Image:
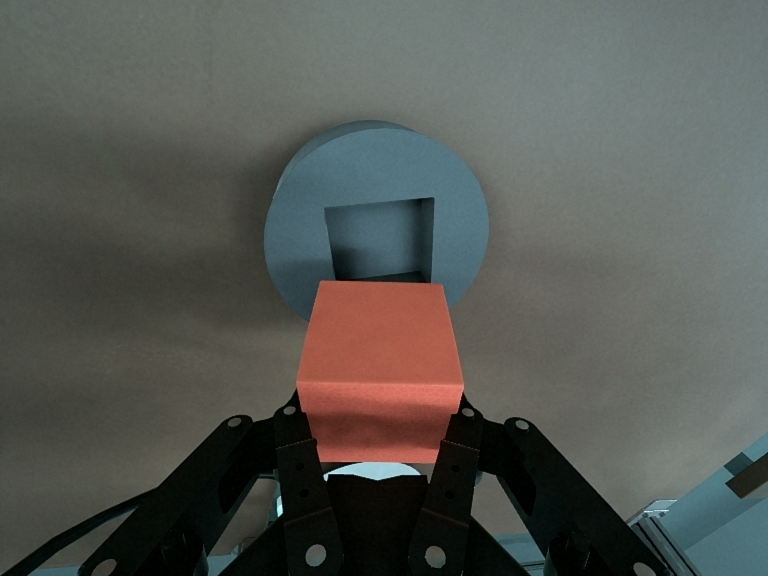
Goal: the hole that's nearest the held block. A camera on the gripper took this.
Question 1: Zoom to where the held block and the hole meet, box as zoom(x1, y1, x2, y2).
zoom(180, 130, 540, 490)
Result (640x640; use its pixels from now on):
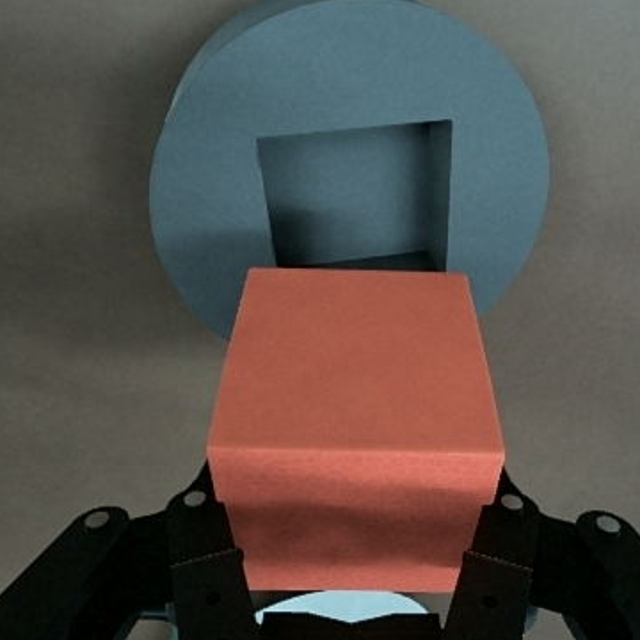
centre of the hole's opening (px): x=360, y=218
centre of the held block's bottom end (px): x=356, y=346
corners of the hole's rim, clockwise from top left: x=253, y=138, x=452, y=118, x=446, y=283, x=278, y=306
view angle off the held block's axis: 45 degrees
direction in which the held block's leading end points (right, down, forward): [0.00, -0.62, 0.79]
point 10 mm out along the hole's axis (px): x=365, y=232
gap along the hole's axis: 32.3 mm
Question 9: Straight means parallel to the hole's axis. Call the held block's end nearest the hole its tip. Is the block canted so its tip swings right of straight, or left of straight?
Right
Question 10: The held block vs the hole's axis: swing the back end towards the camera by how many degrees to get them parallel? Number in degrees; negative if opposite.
3
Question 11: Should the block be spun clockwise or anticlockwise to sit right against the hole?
anticlockwise
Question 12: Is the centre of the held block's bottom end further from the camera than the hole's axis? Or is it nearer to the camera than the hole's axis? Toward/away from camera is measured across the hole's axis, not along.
further
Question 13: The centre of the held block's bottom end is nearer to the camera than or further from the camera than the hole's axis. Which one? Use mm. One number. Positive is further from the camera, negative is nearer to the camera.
25.2
